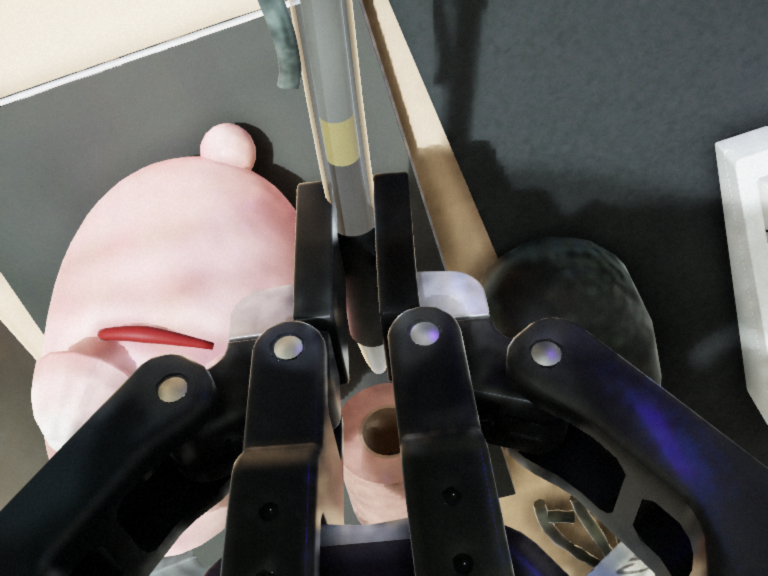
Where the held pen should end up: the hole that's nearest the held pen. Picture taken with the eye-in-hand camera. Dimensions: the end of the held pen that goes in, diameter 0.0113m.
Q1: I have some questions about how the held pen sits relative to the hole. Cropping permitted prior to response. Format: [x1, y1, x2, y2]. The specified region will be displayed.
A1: [240, 280, 530, 570]
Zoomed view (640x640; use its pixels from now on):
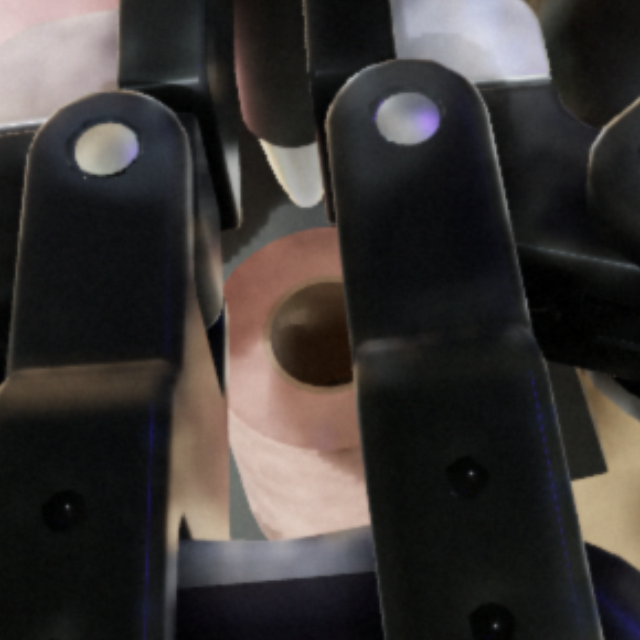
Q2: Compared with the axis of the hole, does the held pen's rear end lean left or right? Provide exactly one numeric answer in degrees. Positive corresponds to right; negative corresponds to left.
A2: 1
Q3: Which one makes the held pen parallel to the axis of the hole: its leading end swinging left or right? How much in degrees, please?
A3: right, 1°
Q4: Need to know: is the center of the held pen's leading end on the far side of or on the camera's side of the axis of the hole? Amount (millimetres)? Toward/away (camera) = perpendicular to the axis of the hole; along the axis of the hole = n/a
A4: far side, 1.5 mm
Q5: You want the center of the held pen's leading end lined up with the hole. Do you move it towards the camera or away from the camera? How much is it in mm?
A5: towards, 1.5 mm
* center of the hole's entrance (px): [328, 333]
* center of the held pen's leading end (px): [306, 194]
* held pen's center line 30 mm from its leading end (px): [282, 35]
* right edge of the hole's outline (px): [386, 321]
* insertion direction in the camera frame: [0.10, 0.63, 0.77]
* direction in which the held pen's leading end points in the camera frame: [0.08, 0.63, 0.77]
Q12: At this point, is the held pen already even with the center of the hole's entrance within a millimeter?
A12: no
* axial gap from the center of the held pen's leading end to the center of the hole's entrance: 30.8 mm
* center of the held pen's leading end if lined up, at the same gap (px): [303, 206]
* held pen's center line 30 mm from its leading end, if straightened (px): [276, 36]
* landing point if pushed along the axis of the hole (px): [331, 322]
